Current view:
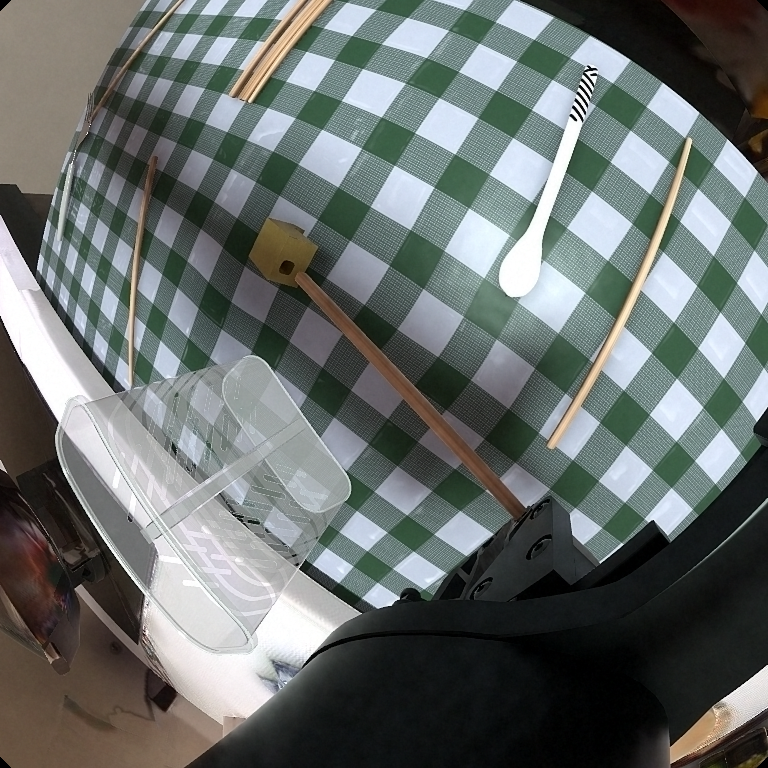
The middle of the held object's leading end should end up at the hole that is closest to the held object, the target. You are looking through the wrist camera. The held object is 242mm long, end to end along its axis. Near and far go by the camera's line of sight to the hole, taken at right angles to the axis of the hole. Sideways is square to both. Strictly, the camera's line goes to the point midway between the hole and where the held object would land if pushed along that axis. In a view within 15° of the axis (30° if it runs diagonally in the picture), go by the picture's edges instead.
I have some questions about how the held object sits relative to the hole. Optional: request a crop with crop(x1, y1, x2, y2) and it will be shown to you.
crop(230, 210, 330, 310)
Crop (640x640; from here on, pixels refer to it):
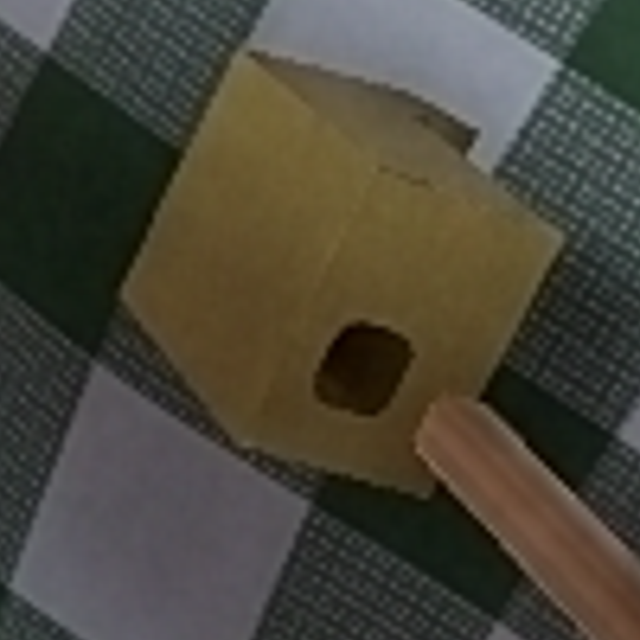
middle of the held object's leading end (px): [444, 420]
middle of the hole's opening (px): [363, 369]
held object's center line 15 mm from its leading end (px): [537, 518]
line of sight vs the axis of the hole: 33 degrees
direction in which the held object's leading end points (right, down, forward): [-0.63, -0.69, 0.36]
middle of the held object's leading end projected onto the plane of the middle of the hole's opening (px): [356, 329]
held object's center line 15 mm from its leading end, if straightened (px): [518, 496]
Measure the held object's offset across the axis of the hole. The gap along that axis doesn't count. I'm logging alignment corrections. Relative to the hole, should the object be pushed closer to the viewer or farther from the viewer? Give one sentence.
It should be pushed farther from the viewer.
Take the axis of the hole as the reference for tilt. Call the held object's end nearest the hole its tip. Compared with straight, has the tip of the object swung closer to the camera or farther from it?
closer
